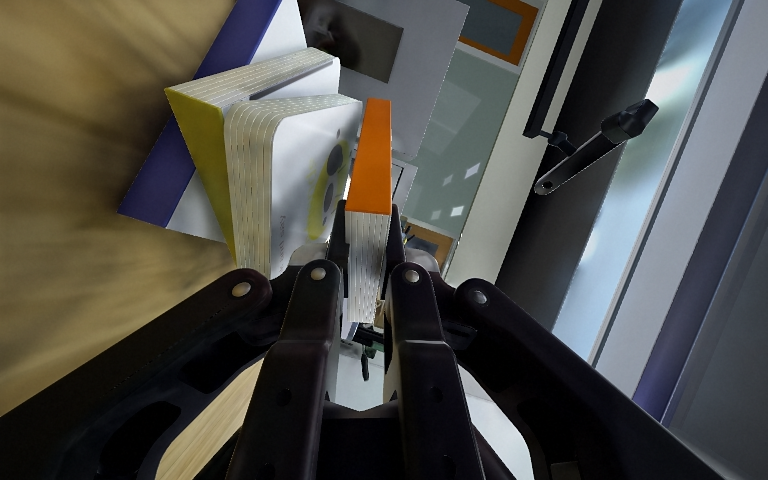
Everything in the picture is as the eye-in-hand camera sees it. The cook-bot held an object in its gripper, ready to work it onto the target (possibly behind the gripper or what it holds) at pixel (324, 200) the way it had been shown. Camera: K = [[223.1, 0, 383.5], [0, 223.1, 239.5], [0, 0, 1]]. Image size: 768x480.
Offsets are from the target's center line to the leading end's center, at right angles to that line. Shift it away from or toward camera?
Toward
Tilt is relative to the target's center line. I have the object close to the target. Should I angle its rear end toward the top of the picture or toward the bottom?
Bottom
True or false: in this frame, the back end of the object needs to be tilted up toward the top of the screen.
False
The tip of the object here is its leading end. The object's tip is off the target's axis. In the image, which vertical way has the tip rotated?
Down
